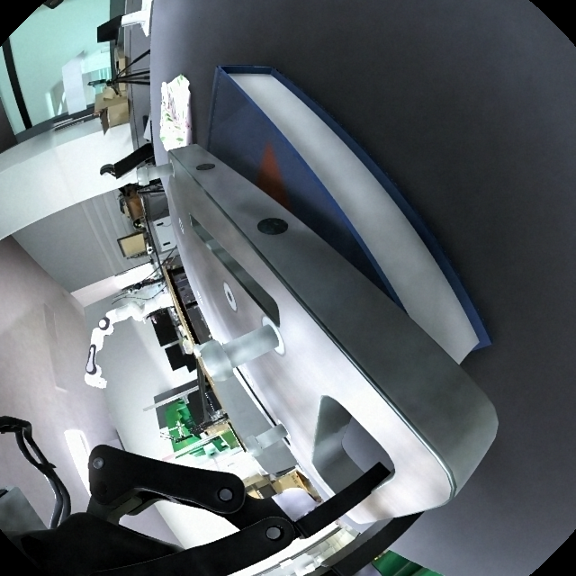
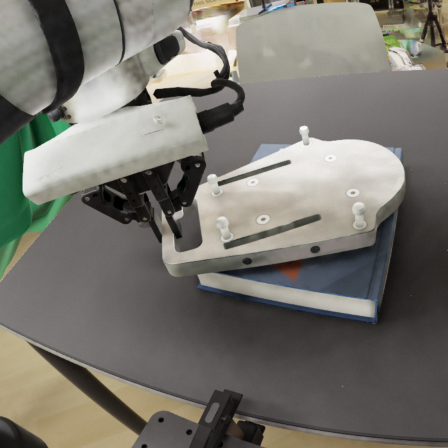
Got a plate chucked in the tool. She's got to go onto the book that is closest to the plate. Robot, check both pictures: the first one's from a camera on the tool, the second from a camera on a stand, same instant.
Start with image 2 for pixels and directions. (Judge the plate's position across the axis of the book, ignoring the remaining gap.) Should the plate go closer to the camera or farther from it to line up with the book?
Farther
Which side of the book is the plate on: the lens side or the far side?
the lens side
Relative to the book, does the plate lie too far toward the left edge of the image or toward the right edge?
It lies too far toward the left edge.
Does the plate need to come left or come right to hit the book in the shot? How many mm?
Right, 14.1 mm
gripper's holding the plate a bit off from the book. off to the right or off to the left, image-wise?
to the left
